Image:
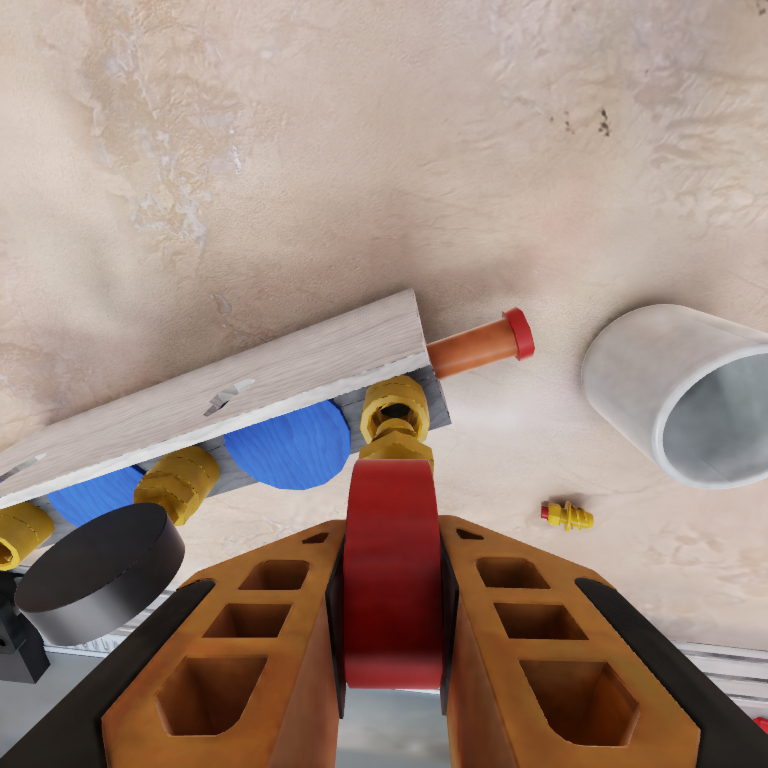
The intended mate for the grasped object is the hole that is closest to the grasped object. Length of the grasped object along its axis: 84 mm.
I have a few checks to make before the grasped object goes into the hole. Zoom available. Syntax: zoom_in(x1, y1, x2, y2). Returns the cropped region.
zoom_in(310, 400, 490, 580)
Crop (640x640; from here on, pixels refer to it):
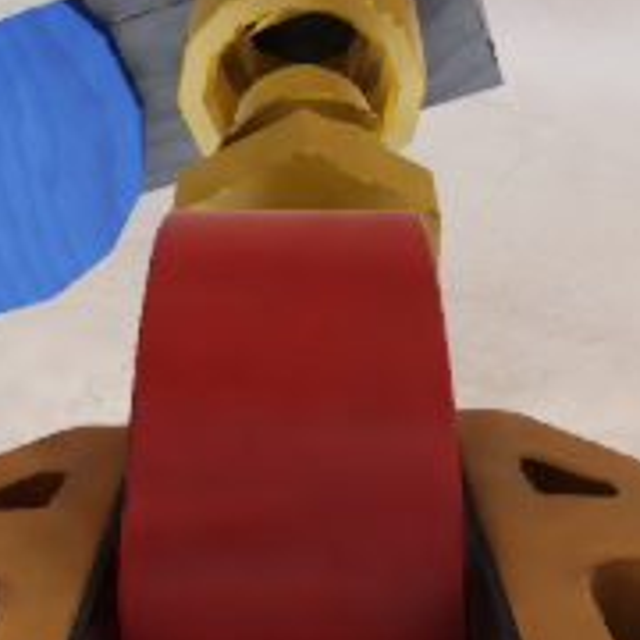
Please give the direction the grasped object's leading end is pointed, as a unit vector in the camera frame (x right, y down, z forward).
[0.02, -0.39, 0.92]
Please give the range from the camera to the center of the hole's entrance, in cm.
15.4 cm
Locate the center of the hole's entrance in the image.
(300, 93)
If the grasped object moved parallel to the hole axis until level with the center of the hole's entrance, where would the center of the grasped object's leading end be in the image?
(304, 73)
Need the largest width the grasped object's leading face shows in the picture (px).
130 px
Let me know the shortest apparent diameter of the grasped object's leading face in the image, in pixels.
112 px
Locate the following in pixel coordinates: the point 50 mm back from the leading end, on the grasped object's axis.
(308, 457)
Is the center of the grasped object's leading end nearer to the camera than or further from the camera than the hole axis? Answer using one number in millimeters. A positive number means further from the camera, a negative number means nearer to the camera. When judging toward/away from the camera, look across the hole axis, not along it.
-3
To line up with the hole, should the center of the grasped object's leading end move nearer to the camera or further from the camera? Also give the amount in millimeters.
Further, 3 mm
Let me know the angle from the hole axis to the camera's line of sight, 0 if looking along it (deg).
31.0 deg
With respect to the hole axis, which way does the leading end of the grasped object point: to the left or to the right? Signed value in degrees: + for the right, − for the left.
-0.9
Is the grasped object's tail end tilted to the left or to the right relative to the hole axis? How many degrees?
Right, 0.9 deg
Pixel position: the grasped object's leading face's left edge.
(238, 115)
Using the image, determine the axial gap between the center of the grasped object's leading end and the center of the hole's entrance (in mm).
10 mm
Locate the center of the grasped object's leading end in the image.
(303, 116)
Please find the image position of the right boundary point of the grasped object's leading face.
(368, 117)
